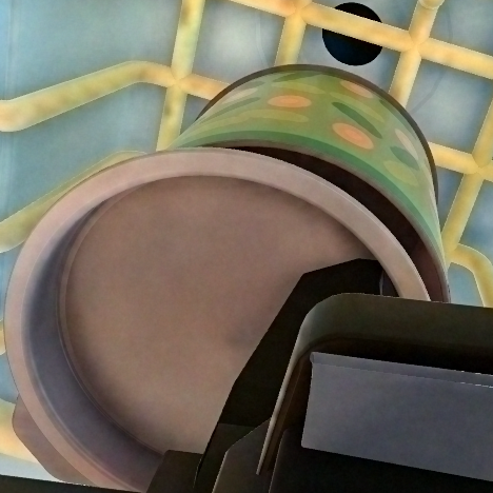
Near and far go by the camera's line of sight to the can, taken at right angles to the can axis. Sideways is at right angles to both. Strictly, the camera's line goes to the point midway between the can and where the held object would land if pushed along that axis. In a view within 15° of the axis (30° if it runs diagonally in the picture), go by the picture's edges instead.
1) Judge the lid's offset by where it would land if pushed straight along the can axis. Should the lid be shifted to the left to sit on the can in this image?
No
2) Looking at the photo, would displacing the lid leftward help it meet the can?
No
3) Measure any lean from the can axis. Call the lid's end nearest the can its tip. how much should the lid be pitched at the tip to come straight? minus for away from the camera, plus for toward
+4°
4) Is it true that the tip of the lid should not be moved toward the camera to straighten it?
No
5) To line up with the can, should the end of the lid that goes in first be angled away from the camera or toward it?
toward
